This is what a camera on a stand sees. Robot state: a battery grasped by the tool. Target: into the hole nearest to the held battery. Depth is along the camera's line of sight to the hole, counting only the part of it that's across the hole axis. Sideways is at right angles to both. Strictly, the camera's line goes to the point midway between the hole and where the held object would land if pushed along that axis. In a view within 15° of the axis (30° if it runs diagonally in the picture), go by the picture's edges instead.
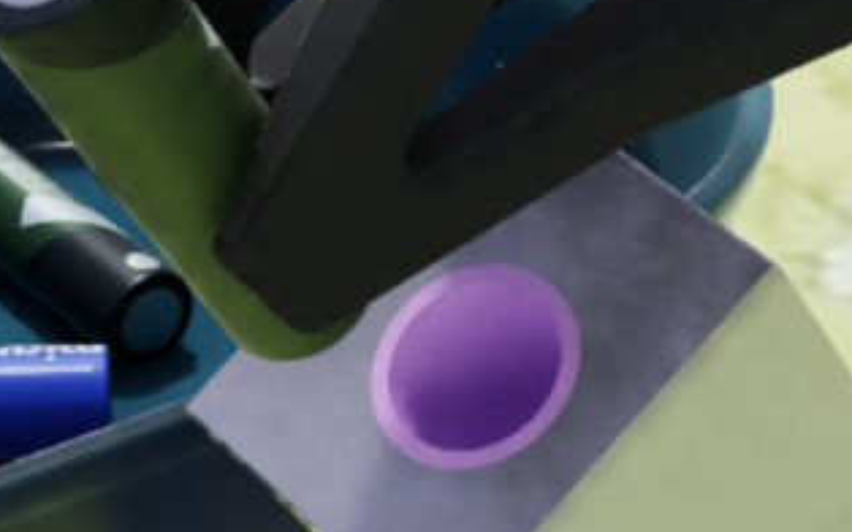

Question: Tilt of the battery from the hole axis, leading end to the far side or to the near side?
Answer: near side
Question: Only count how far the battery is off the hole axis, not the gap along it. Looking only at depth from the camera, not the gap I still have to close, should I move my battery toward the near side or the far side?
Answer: Toward the near side.
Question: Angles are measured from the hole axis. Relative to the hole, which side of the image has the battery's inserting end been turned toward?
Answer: Left
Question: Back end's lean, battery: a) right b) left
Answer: a
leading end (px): [308, 301]
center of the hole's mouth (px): [473, 365]
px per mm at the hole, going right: 11.5
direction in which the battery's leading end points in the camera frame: [0.39, 0.56, 0.73]
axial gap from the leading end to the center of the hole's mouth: 16.0 mm
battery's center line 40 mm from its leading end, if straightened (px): [90, 67]
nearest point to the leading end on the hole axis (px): [402, 283]
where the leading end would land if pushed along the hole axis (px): [382, 381]
